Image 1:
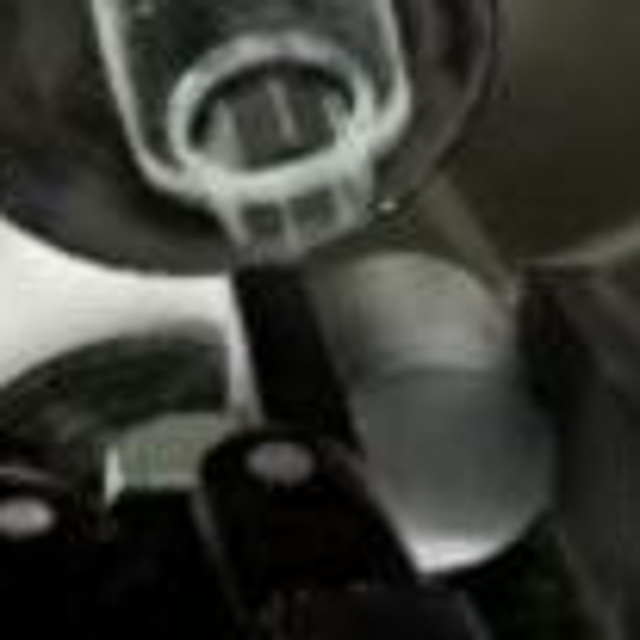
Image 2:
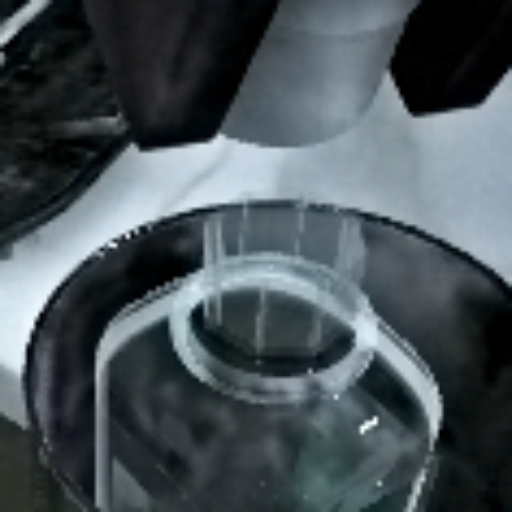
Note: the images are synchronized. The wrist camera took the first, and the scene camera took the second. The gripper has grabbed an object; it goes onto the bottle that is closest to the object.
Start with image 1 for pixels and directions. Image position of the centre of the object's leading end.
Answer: (391, 352)

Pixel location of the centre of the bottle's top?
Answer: (294, 198)

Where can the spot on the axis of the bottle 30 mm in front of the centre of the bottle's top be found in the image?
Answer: (356, 409)

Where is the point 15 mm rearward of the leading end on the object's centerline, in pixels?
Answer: (422, 445)

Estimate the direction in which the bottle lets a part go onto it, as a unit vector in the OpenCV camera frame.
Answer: [-0.09, -0.56, 0.82]

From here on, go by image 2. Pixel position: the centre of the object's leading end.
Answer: (260, 60)

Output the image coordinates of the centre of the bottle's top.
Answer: (285, 235)

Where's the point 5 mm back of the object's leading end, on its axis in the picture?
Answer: (274, 20)

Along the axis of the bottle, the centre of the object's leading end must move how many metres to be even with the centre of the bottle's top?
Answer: 0.023 m

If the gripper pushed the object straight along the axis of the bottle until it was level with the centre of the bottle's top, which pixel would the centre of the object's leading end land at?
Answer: (241, 243)

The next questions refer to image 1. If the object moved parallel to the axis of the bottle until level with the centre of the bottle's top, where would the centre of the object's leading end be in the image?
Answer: (340, 197)

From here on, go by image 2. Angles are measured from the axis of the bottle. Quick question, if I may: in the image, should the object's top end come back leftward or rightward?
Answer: It should come back 10° leftward.

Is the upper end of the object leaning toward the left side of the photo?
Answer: No

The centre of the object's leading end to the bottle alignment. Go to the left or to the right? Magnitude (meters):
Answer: Right, 0.005 m

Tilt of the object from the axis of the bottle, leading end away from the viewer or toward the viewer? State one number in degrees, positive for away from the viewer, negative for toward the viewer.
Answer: 10

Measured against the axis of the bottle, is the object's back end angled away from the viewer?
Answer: No

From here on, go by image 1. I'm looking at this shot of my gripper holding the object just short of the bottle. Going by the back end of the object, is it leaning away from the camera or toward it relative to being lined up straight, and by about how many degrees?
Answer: Toward the camera, 14°

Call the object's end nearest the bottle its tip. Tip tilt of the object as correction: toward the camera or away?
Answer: As correction, the tip should be tilted 14° toward the camera.
